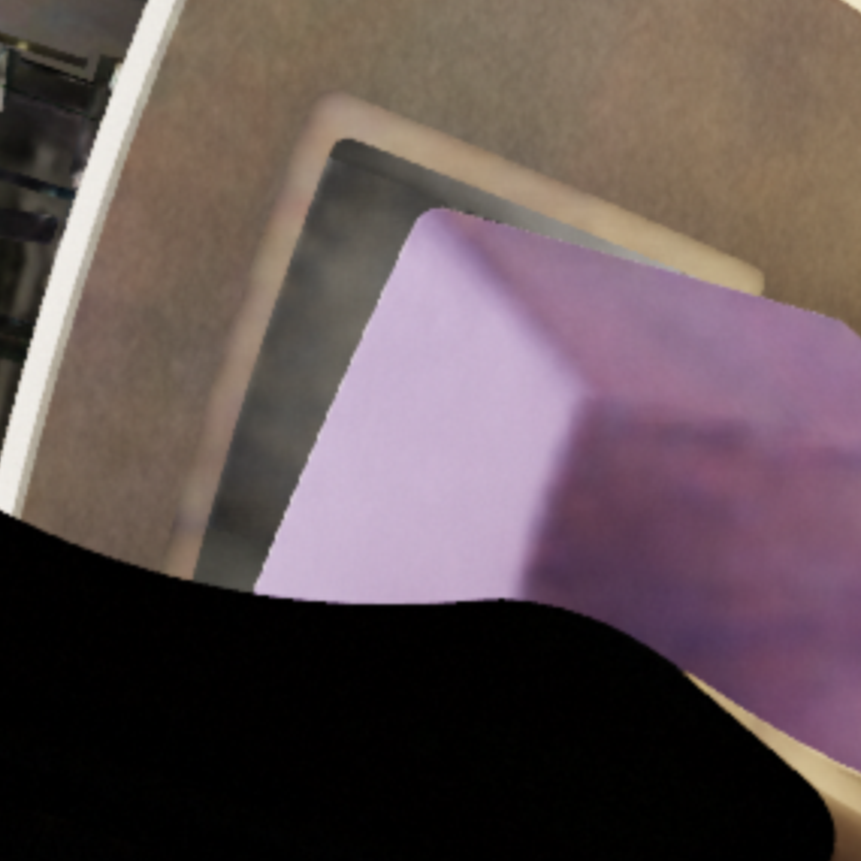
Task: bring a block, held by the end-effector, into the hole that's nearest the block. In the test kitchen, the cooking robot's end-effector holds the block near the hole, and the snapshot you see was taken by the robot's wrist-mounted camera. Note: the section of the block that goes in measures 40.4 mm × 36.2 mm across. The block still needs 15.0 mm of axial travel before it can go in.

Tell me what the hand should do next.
Tilt the block's tail end 4° left and 23° up in the image, pivoting on its leading end. Twist it 4° clockwise, as seen from its tail end. Shift the block 0.1 cm right and 0.1 cm down in the image. Then guide it straight in.

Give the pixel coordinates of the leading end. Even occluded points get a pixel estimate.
(525, 511)

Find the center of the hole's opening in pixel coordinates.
(464, 464)

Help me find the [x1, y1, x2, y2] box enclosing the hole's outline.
[169, 132, 736, 725]

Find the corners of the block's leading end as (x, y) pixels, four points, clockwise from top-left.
(419, 193), (843, 313), (593, 700), (197, 717)

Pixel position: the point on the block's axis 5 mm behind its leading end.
(559, 560)

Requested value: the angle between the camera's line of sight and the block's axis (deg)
51°

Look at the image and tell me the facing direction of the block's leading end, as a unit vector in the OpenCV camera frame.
[-0.52, -0.60, 0.61]

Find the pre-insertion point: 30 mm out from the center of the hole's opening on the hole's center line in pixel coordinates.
(645, 606)

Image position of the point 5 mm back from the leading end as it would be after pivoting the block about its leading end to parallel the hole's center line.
(556, 535)

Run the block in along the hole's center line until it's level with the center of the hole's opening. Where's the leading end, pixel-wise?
(451, 453)
